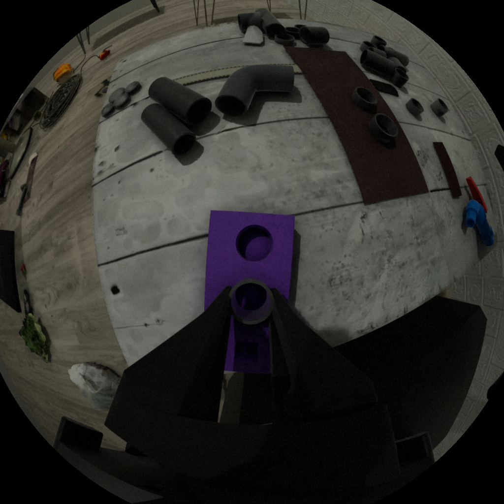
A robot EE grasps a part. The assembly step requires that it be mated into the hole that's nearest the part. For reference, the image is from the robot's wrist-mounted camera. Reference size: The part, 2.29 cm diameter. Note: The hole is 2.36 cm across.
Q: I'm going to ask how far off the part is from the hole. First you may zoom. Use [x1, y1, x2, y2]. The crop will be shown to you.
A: [180, 240, 280, 340]
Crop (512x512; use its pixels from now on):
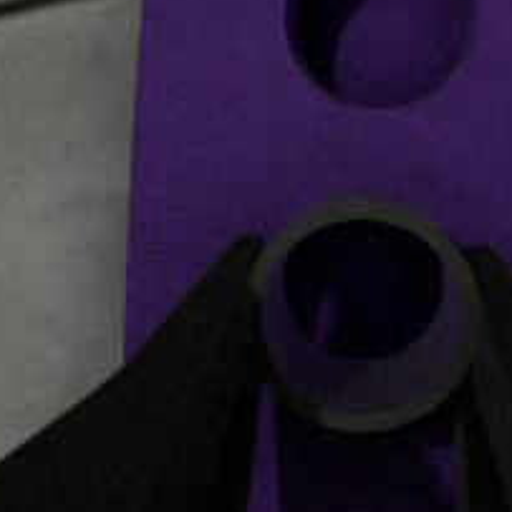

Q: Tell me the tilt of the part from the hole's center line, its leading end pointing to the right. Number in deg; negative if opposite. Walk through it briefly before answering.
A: Leading end at (363, 282)
20 mm back along its center line: (361, 311)
If it were straight, that would be at (358, 324)
The difference has a component of 3.4 px to the right
At about 9.98 px/mm, that's 3.4 / 9.98 = 0.3 mm
Its back end leans asin(0.3 / 20) = 1° that way, so its leading end points to the left
Final answer: -1

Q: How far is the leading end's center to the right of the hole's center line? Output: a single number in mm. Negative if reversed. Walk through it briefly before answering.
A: Leading end at (363, 282), hole at (359, 315)
Gap along the axis ≈ 3.2 mm
Pushed straight in, it lands at (363, 276)
Its miss has a component of 4.6 px to the right
Scale that way ≈ 8.07 px/mm
Offset = 4.6 / 8.07 = 0.6 mm
Final answer: 0.6

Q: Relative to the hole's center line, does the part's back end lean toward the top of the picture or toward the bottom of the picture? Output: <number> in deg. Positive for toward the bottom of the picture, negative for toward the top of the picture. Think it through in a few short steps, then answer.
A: Leading end at (363, 282)
20 mm back along its center line: (361, 311)
If it were straight, that would be at (358, 324)
The difference has a component of 13.0 px toward the top of the picture
At about 9.55 px/mm, that's 13.0 / 9.55 = 1.4 mm
Its back end leans asin(1.4 / 20) = 4° that way, so its leading end points toward the bottom of the picture
Final answer: -4

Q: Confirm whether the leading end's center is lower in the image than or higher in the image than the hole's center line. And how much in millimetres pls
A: 5.0 mm higher
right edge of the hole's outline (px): (454, 315)
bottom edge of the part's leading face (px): (363, 374)
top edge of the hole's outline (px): (359, 222)
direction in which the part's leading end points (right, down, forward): [0.00, 0.08, 1.00]
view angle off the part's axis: 9°
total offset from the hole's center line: 5.1 mm
